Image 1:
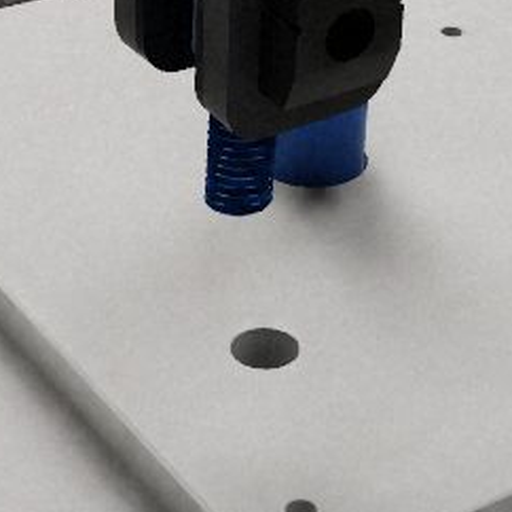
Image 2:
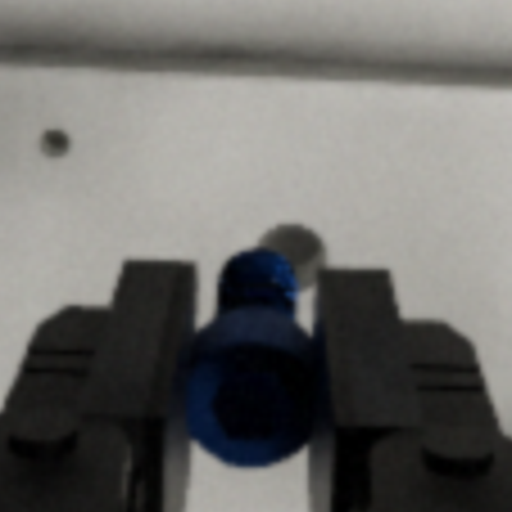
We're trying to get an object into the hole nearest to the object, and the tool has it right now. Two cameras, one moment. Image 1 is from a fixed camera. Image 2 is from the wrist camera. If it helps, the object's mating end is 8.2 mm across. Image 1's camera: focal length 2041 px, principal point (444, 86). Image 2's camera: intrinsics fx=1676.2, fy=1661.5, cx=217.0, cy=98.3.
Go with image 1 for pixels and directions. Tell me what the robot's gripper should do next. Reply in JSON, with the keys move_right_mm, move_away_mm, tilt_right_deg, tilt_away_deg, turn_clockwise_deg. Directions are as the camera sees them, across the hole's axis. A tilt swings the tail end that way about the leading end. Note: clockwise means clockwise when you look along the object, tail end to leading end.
{"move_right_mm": 4.1, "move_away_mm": 7.6, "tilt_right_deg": -1, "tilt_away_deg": 0, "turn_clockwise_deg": 0}
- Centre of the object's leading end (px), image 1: (238, 200)
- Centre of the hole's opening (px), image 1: (264, 347)
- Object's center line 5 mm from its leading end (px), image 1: (240, 165)
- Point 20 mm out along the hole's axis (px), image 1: (270, 218)
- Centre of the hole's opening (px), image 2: (289, 259)
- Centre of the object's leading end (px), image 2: (257, 283)
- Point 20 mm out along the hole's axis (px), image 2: (291, 324)
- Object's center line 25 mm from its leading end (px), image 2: (252, 390)
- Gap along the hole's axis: 27 mm
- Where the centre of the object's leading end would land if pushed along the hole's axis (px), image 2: (259, 199)
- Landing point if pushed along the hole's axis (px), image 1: (231, 382)
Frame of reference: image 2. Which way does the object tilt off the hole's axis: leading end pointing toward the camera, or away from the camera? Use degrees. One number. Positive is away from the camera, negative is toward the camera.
-1.2
